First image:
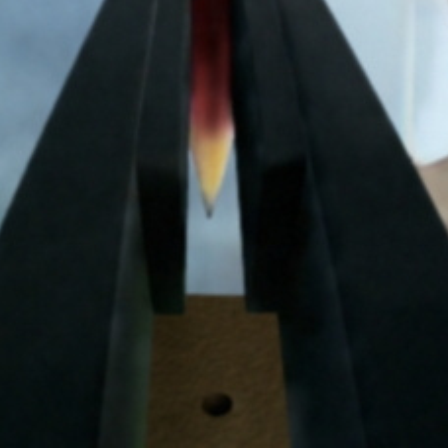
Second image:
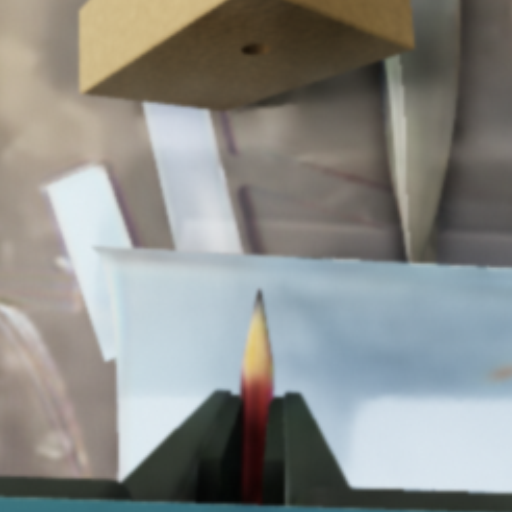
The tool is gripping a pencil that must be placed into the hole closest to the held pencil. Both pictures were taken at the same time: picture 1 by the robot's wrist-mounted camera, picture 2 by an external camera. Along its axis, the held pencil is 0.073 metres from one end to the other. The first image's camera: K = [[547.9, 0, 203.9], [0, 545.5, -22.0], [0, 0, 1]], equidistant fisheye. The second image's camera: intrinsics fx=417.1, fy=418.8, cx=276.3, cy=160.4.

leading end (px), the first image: (209, 218)
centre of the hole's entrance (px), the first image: (216, 404)
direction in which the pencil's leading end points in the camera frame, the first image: [-0.01, 0.98, 0.21]
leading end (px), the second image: (259, 289)
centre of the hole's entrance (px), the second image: (256, 49)
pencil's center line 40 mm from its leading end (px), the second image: (254, 481)
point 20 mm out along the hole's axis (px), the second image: (260, 136)
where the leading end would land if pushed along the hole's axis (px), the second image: (247, 53)
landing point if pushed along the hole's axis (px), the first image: (226, 397)

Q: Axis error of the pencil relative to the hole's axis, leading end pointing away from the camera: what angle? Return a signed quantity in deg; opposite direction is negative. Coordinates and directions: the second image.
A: -1

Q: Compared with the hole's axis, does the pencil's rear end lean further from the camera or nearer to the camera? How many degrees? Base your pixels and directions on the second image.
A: further, 1 degree
